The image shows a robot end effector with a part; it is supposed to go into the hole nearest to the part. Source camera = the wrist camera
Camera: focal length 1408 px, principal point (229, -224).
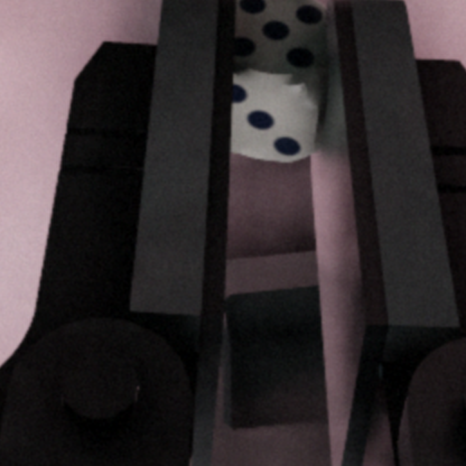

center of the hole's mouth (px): (300, 351)
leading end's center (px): (266, 115)
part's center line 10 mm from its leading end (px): (274, 42)
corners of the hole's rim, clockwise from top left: (222, 295), (370, 280), (386, 414), (223, 430)
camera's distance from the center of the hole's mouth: 16.5 cm
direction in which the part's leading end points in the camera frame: [-0.06, 0.82, 0.57]
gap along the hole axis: 33.1 mm
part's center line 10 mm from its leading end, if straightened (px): (253, 37)
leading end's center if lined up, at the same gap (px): (262, 129)
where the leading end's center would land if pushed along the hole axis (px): (303, 337)

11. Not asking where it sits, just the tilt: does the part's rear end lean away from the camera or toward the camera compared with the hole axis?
toward

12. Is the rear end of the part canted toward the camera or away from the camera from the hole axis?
toward

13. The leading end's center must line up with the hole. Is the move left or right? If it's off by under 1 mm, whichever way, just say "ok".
ok

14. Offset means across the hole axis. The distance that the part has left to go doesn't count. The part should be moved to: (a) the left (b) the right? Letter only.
a

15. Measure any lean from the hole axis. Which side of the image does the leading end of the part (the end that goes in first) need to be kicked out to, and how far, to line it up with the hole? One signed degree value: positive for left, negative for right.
-11°

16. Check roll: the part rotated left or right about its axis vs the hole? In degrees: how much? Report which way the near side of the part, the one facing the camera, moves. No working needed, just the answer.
left, 12°

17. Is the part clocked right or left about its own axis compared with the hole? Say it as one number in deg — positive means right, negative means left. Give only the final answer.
-12

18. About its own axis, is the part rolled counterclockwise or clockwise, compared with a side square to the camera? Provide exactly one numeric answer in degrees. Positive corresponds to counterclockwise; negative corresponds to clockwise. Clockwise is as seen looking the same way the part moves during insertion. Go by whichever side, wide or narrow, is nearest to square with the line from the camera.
-5

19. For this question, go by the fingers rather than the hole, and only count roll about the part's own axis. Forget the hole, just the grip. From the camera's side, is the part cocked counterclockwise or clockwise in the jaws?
clockwise

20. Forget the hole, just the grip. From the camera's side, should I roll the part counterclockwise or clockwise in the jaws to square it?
counterclockwise

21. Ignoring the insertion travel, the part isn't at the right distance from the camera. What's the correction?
Bring it closer to the camera.

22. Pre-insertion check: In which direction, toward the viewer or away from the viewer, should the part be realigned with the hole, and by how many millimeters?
Toward the viewer, 1.7 mm
